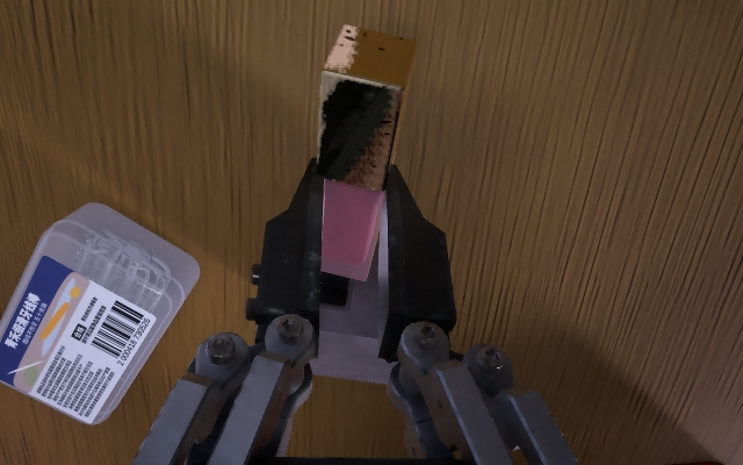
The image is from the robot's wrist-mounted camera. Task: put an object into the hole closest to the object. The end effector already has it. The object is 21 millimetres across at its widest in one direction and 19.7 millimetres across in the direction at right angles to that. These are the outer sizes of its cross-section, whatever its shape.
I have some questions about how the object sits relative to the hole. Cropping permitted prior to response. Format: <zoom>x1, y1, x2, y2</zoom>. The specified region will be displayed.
<zoom>150, 50, 450, 350</zoom>
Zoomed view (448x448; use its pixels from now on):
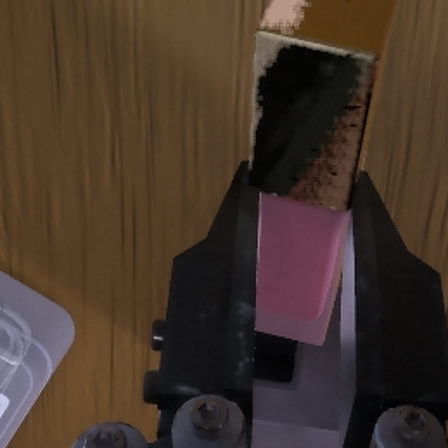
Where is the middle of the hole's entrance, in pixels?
[251, 333]
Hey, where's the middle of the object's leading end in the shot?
[291, 302]
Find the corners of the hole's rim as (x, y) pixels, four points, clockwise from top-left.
[213, 286], [303, 299], [291, 383], [194, 369]
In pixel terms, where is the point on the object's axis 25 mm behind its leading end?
[300, 234]
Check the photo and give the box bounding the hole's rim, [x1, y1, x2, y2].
[194, 286, 303, 383]
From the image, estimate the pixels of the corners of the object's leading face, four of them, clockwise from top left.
[263, 260], [340, 279], [322, 348], [239, 328]
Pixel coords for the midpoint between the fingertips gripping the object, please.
[302, 169]
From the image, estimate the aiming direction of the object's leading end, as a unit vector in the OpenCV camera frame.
[-0.12, 0.61, 0.78]
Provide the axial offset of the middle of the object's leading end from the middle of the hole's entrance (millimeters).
15.7 mm
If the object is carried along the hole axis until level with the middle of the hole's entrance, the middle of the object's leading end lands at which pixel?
[287, 337]
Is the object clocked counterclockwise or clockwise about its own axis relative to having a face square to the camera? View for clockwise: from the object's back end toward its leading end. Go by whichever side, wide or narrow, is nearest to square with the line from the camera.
clockwise
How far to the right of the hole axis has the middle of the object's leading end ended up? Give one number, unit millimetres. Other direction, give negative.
9.3
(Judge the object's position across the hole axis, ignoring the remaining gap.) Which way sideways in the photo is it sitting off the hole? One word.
right
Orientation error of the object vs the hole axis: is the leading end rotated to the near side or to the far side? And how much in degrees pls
near side, 1.4°
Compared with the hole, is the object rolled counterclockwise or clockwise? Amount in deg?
clockwise, 6.3°
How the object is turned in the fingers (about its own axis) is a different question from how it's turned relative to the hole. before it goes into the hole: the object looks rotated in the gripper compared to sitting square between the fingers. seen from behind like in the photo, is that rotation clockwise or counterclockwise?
clockwise
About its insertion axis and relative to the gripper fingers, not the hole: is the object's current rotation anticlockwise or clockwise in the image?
clockwise
